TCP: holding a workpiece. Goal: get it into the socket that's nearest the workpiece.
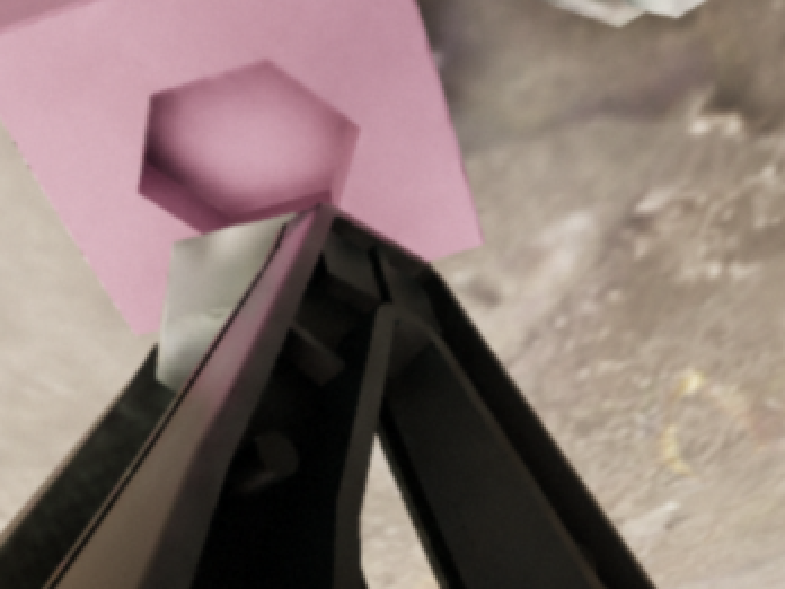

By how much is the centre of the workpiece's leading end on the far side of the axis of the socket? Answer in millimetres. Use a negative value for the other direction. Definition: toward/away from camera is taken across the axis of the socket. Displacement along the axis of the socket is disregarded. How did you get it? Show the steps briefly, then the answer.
Leading end at (269, 285), socket at (246, 162)
Gap along the axis ≈ 15.6 mm
Pushed straight in, it lands at (267, 184)
Its miss has a component of 21.9 px to the far side
Scale that way ≈ 7.48 px/mm
Offset = 21.9 / 7.48 = 2.9 mm
Answer: 2.9
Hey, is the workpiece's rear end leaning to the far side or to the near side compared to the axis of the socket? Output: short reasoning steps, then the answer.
If it were straight, the workpiece would be seen about 45° from end-on
It's seen about 51° from end-on
Its rear end leans 51 - 45 = 6° to the far side, so its leading end points to the near side
Answer: far side
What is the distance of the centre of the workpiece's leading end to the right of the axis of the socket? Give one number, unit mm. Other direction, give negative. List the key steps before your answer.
Leading end at (269, 285), socket at (246, 162)
Gap along the axis ≈ 15.6 mm
Pushed straight in, it lands at (267, 184)
Its miss has a component of 21.6 px right
Scale that way ≈ 9.44 px/mm
Offset = 21.6 / 9.44 = 2.3 mm
Answer: 2.3
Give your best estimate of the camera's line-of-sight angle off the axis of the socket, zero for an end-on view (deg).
36°
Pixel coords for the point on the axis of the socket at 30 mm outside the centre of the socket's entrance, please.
(242, 386)
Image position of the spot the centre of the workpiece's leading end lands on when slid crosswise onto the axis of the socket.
(244, 263)
